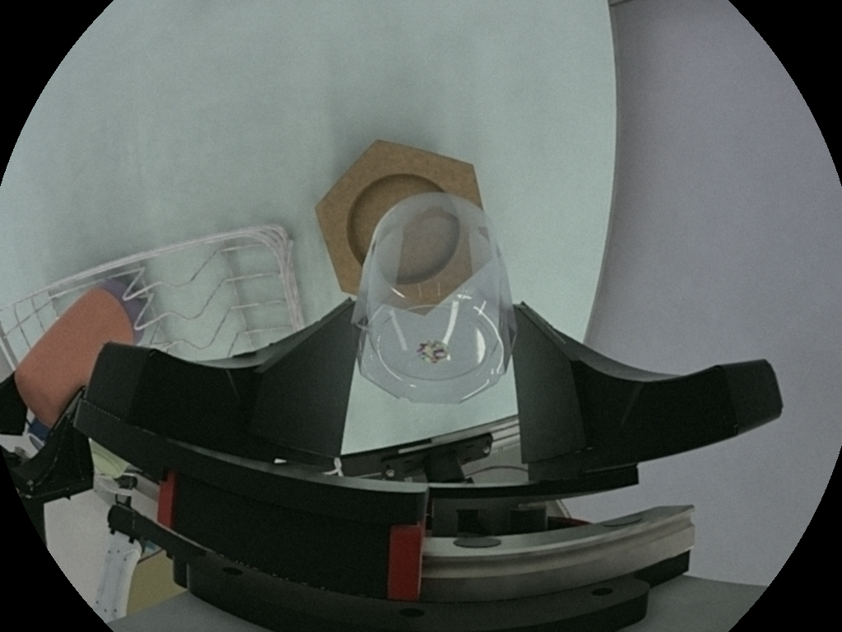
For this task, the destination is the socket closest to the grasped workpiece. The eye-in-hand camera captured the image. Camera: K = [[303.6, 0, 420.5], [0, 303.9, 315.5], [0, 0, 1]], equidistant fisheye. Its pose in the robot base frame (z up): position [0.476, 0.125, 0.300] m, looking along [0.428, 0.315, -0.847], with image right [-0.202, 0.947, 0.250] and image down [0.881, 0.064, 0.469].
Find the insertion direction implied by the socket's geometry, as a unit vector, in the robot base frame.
[0.00, 0.34, -0.94]
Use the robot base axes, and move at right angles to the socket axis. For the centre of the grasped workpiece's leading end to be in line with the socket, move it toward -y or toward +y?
-y
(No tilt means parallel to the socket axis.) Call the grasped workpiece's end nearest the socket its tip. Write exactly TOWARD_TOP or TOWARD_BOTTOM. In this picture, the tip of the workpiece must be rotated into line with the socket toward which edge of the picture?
TOWARD_BOTTOM
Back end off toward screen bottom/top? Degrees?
Toward screen bottom, 13°
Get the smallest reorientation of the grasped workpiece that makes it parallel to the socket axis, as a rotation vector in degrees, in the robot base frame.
[4, -11, -4]
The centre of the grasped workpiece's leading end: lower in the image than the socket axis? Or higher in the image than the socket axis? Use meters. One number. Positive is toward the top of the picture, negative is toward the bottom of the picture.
-0.009
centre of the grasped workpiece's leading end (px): (435, 253)
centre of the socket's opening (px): (401, 230)
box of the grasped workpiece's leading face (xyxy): [372, 191, 499, 305]
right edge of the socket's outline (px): (459, 231)
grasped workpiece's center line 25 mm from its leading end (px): (435, 273)
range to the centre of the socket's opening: 22.7 cm
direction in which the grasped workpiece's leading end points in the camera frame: [0.06, -0.61, 0.79]
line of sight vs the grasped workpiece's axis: 26 deg
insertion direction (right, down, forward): [0.08, -0.42, 0.90]
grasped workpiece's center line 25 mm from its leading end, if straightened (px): (434, 264)
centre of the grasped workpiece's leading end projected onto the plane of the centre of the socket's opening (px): (437, 243)
